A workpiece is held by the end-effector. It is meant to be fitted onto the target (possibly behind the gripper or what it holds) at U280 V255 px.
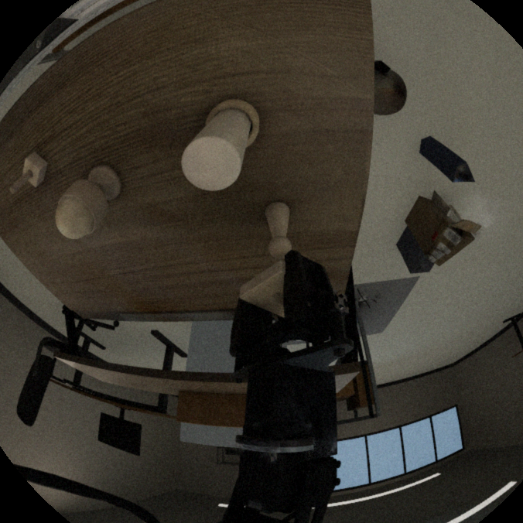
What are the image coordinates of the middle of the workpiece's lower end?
(283, 286)
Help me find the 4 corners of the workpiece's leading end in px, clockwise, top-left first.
(239, 286), (280, 257), (327, 286), (285, 307)
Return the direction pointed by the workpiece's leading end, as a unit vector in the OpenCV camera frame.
[0.02, -0.77, 0.63]
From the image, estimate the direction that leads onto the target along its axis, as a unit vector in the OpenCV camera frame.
[-0.03, -0.76, 0.65]
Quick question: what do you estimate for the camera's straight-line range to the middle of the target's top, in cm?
19.0 cm
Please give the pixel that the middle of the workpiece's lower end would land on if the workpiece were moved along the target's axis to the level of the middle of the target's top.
(281, 249)
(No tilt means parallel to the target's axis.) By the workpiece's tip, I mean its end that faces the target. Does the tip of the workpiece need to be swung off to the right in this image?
No.
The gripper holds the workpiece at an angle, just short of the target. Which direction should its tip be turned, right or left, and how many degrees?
Left, 3 degrees
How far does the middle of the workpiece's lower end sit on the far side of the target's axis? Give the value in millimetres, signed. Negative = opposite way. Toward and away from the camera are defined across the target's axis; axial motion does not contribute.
-6.6
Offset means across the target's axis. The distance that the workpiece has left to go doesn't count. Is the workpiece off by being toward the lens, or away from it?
Toward the lens, 6.6 mm.
